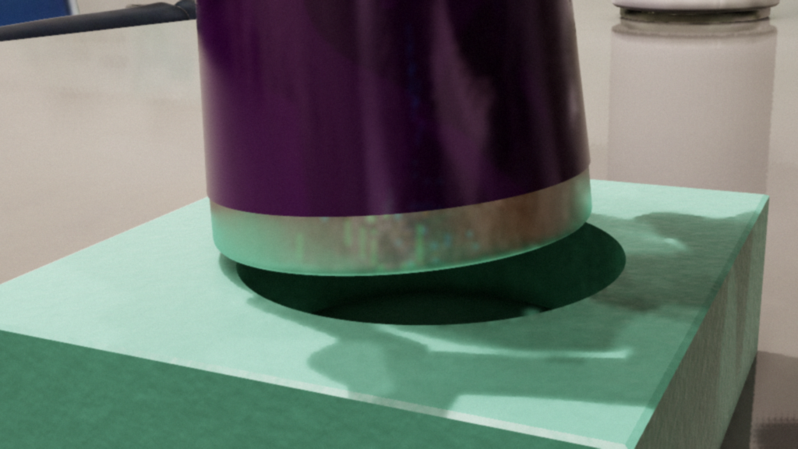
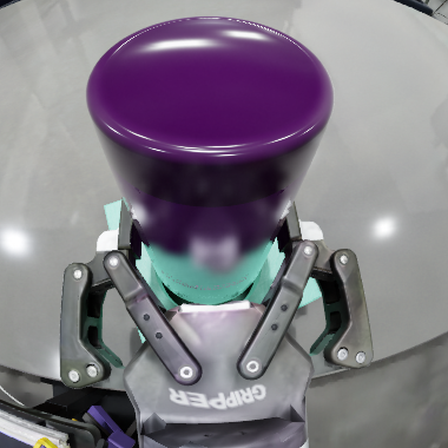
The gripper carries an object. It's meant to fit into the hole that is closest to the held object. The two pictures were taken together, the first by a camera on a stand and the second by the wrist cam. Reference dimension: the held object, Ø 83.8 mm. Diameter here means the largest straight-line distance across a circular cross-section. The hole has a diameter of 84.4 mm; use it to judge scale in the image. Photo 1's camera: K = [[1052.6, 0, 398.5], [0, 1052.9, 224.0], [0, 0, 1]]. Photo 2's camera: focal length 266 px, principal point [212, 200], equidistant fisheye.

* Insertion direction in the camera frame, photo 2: [-0.02, 0.40, 0.91]
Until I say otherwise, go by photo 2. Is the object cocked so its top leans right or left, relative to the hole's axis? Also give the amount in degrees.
Left, 0.1°
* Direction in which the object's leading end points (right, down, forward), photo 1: [0.08, 0.97, 0.23]
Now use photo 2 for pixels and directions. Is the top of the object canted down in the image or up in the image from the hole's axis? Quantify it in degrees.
Up, 4.6°
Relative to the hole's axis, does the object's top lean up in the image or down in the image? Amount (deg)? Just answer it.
Up, 4.6°
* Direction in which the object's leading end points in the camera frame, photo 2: [-0.02, 0.48, 0.88]
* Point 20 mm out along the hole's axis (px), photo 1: [428, 163]
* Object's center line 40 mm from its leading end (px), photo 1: [387, 42]
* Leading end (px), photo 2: [207, 250]
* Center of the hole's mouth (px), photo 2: [208, 261]
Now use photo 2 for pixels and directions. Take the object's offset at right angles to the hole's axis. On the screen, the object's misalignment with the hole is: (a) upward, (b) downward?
(a) upward
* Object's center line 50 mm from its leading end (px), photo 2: [208, 224]
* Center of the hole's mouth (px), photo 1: [429, 251]
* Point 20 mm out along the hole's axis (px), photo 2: [208, 256]
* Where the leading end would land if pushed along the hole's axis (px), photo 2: [207, 251]
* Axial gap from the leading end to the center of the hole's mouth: 5.1 mm
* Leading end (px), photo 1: [402, 223]
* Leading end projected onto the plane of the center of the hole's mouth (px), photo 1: [403, 244]
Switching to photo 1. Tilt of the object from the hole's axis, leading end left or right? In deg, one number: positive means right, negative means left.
3.3
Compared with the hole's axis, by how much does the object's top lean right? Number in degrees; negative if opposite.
-3.3
